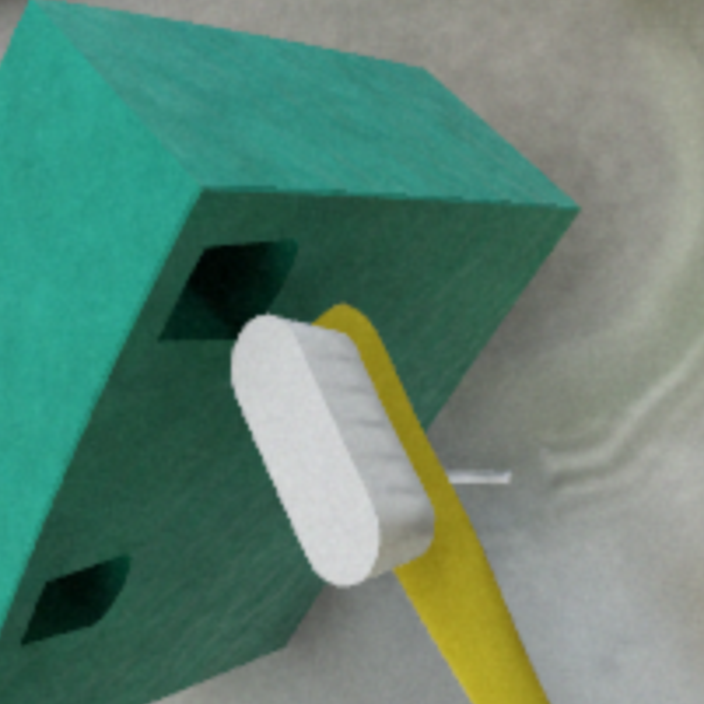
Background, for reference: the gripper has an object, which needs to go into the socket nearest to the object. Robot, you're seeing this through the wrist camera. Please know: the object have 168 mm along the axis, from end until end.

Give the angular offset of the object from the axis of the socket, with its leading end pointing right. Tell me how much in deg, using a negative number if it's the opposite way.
16.4
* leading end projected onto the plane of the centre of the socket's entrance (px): (251, 276)

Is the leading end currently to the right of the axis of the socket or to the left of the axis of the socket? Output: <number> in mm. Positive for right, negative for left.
2.6

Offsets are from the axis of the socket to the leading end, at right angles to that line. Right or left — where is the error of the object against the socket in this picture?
Right
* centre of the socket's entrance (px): (232, 292)
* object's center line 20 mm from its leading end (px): (365, 481)

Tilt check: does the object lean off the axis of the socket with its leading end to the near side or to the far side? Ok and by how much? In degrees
2.4° to the near side
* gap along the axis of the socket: 7.6 mm
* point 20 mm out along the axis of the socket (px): (343, 414)
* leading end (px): (291, 320)
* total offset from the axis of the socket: 2.6 mm
